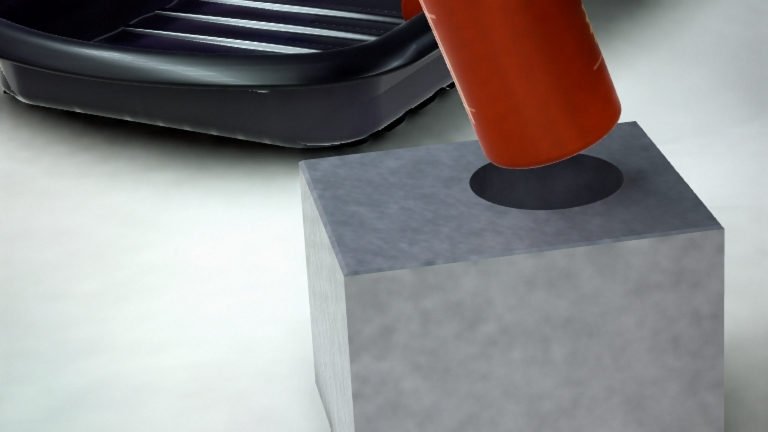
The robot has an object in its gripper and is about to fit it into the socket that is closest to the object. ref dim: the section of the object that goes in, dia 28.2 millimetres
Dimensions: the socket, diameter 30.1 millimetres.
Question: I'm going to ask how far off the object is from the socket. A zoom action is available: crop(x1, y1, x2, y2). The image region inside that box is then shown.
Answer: crop(410, 0, 710, 300)
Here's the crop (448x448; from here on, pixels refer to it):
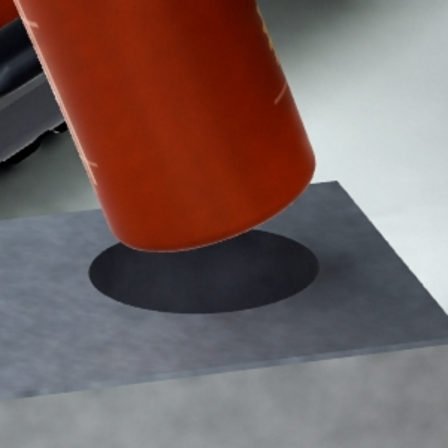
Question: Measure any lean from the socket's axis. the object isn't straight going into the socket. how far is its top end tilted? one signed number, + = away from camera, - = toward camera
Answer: -3°
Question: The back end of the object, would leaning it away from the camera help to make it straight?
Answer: Yes
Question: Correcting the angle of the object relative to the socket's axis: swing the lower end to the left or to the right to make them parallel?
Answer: left
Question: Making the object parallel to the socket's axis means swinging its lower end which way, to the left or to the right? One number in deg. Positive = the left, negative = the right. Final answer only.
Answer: +18
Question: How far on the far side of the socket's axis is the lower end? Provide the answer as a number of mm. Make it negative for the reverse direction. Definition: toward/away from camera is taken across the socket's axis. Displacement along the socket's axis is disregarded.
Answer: -0.8
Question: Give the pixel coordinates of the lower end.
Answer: (218, 204)
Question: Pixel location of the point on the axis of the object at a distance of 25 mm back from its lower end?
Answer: (151, 36)
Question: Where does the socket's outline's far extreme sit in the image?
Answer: (202, 226)
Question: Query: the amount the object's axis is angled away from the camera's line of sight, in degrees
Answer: 67°
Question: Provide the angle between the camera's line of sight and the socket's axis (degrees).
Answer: 68°
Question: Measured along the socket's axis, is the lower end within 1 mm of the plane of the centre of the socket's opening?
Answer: no
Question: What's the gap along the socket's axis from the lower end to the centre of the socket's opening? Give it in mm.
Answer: 9.2 mm
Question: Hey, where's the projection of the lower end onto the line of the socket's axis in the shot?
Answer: (201, 202)
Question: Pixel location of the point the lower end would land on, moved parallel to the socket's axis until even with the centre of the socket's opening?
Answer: (220, 270)
